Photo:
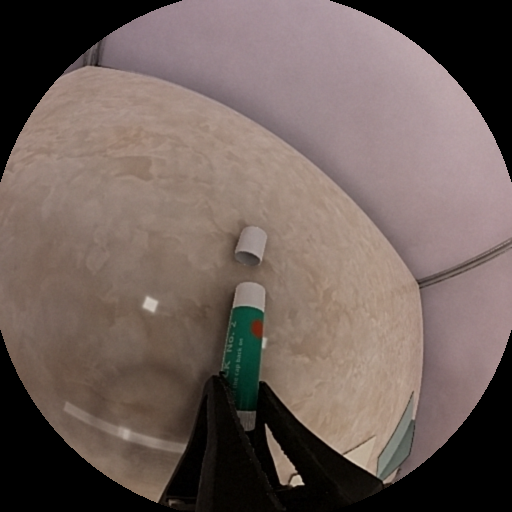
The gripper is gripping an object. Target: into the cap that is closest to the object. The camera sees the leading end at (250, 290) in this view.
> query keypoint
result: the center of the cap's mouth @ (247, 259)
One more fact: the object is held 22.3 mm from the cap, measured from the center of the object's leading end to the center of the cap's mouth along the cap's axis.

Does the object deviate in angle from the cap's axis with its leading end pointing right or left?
left

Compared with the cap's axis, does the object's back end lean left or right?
right

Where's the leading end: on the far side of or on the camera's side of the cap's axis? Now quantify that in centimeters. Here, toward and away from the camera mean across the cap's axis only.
camera's side, 0.36 cm

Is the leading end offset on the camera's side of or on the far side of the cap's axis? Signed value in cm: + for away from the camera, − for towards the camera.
-0.36

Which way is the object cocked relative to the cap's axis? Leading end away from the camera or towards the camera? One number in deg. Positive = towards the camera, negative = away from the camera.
-13

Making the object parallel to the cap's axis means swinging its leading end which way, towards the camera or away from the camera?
towards
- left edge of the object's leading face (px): (236, 287)
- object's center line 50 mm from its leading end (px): (240, 372)
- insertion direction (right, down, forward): [0.22, -0.84, 0.50]
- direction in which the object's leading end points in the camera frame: [0.09, -0.73, 0.67]
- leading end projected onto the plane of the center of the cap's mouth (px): (258, 259)
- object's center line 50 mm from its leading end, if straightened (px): (229, 370)
